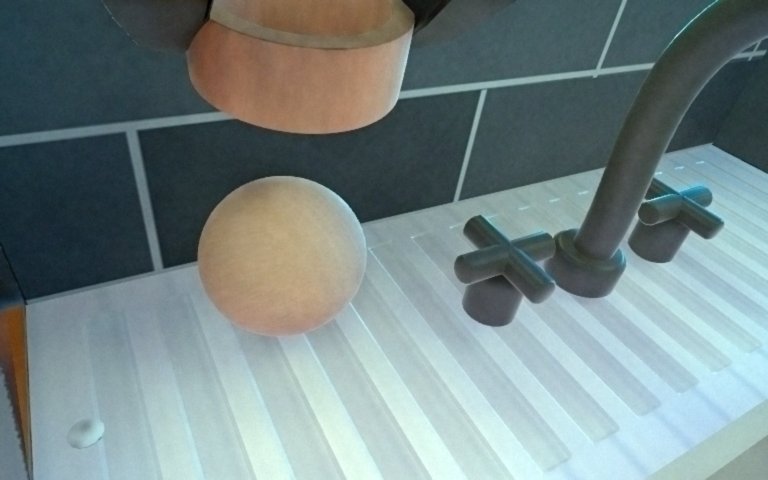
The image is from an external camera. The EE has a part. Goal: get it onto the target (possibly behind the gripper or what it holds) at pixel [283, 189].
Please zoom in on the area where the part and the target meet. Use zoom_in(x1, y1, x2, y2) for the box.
zoom_in(150, 0, 470, 320)
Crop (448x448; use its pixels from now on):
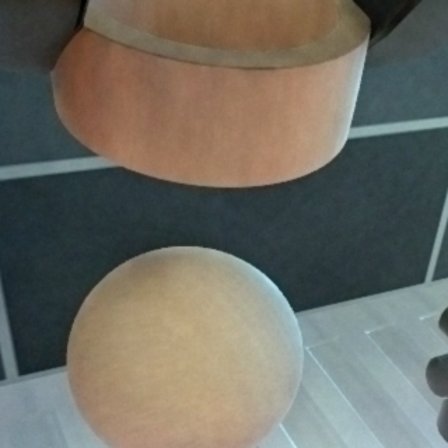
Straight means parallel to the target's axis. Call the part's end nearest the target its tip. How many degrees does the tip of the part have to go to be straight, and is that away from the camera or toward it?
7°, toward the camera
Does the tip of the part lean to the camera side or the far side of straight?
It leans to the far side, by 7°.
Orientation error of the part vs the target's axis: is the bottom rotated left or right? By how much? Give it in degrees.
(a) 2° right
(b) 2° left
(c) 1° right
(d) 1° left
b
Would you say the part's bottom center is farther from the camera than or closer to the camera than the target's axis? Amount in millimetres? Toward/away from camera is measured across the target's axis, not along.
closer, 1.2 mm
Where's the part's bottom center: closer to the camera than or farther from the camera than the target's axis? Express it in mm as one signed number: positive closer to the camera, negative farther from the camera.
1.2
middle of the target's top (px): (186, 264)
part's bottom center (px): (207, 104)
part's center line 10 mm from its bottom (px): (211, 34)
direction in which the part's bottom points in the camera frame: [-0.17, 0.70, 0.70]
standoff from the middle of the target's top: 28.1 mm
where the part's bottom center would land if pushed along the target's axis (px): (203, 269)
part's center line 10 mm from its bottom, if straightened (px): (209, 31)
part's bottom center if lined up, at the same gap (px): (187, 99)
